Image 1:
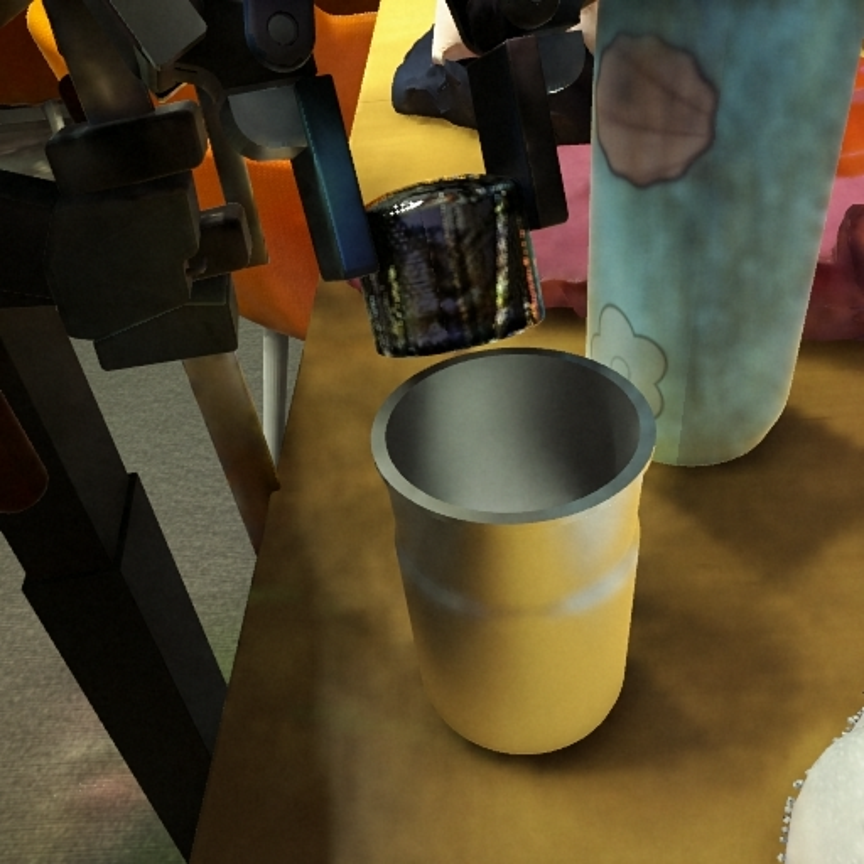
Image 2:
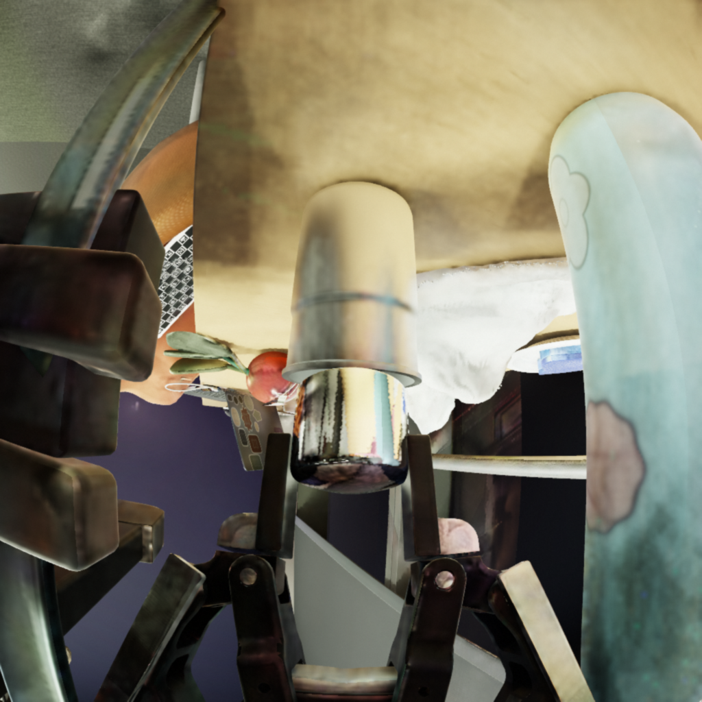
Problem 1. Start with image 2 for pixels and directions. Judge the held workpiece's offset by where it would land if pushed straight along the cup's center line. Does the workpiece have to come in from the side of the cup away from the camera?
No
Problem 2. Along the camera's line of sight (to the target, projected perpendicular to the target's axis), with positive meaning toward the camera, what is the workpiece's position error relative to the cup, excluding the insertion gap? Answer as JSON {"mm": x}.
{"mm": 24}
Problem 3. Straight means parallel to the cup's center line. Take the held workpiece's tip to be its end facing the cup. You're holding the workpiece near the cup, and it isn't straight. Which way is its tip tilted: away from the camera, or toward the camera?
away
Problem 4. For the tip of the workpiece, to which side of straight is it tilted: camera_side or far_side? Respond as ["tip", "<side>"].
["tip", "far_side"]
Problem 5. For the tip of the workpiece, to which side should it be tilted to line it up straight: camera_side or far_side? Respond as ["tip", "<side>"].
["tip", "camera_side"]
